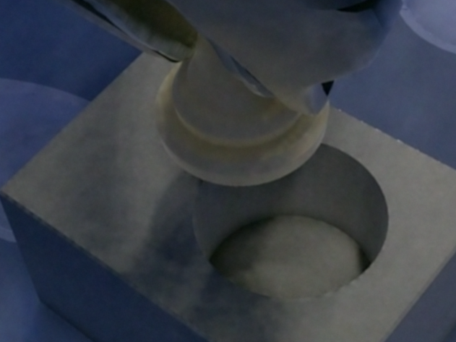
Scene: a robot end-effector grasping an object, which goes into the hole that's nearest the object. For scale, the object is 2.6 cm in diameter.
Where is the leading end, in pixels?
[241, 118]
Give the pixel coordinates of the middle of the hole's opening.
[288, 214]
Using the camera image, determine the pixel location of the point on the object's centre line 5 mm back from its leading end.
[239, 97]
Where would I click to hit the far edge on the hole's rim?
[285, 138]
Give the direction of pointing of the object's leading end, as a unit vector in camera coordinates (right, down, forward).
[0.17, 0.57, 0.80]
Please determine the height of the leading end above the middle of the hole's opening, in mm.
15.9
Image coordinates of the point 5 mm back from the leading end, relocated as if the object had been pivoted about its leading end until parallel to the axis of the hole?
[240, 96]
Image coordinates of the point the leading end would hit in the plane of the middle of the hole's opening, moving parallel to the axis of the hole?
[244, 178]
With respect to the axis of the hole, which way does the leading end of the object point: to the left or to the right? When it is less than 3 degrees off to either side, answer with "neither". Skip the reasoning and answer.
neither
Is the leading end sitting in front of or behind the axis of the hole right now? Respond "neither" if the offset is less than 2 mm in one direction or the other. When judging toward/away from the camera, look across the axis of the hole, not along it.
behind
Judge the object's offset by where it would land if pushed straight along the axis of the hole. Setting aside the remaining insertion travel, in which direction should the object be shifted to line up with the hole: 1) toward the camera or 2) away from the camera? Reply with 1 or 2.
1
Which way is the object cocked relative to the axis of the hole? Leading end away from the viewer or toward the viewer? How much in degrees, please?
0.8 degrees away
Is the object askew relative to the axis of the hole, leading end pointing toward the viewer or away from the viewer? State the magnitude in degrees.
0.8 degrees away
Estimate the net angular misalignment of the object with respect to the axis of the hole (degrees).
0.9
